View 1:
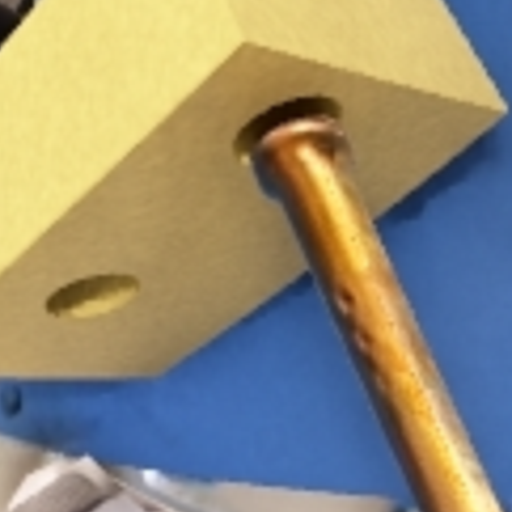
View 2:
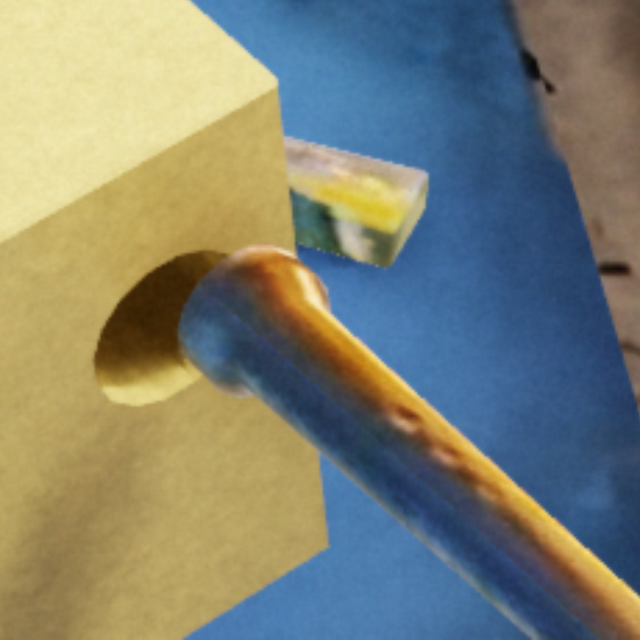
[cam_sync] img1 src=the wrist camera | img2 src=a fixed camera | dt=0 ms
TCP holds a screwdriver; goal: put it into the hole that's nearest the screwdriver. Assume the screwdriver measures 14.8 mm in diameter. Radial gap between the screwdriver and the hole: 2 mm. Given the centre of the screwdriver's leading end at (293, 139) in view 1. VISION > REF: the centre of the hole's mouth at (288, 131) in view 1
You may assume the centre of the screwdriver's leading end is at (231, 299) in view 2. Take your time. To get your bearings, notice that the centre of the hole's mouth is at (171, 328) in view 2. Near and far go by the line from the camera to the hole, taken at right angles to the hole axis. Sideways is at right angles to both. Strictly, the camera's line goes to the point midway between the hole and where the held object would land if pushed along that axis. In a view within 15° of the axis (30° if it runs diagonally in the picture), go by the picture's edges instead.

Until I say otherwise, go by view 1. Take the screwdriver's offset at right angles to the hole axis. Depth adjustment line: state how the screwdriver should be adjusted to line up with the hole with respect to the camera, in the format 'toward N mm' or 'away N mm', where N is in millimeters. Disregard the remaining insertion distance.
away 7.0 mm
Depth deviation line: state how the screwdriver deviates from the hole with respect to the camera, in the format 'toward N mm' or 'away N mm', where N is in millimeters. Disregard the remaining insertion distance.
toward 7.0 mm
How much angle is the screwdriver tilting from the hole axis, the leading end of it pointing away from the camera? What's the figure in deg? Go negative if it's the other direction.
2
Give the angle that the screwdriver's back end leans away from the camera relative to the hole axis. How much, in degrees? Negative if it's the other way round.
-2
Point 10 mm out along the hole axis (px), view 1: (311, 183)
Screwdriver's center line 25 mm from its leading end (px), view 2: (383, 436)
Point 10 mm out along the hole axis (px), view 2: (229, 384)
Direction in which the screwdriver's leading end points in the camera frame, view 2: [-0.63, -0.50, 0.59]
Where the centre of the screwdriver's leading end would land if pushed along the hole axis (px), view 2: (200, 270)
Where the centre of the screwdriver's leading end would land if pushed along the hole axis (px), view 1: (281, 111)
